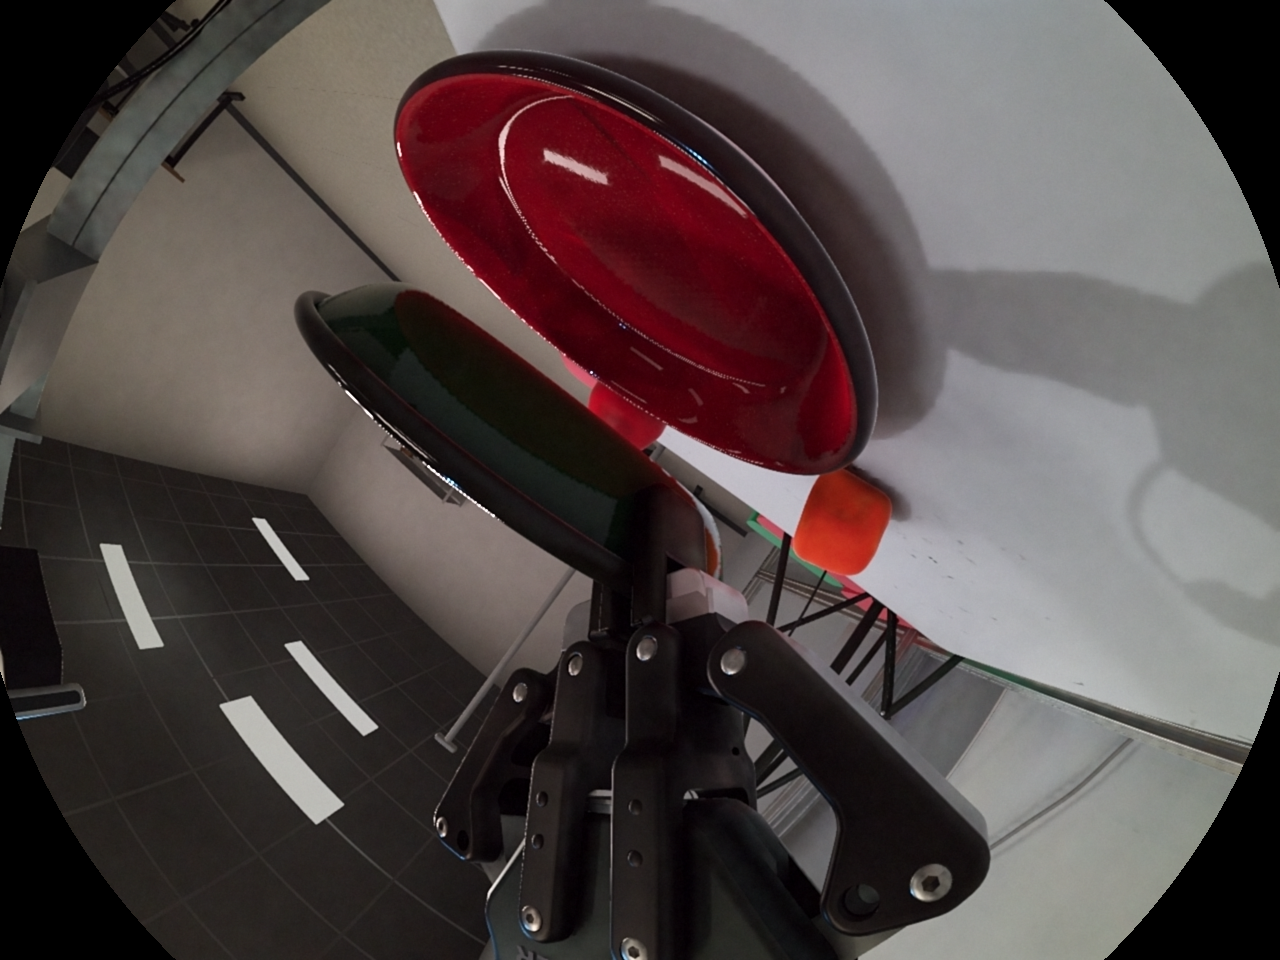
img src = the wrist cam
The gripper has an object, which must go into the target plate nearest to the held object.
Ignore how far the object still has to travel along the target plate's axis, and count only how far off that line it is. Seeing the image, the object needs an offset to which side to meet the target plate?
The left

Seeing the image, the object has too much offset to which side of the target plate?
The right

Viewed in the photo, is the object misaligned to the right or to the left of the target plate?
Right

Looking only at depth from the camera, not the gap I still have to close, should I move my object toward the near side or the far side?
Toward the near side.

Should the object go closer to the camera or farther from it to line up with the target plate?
Closer

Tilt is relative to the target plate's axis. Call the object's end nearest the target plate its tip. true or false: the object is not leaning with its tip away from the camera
true
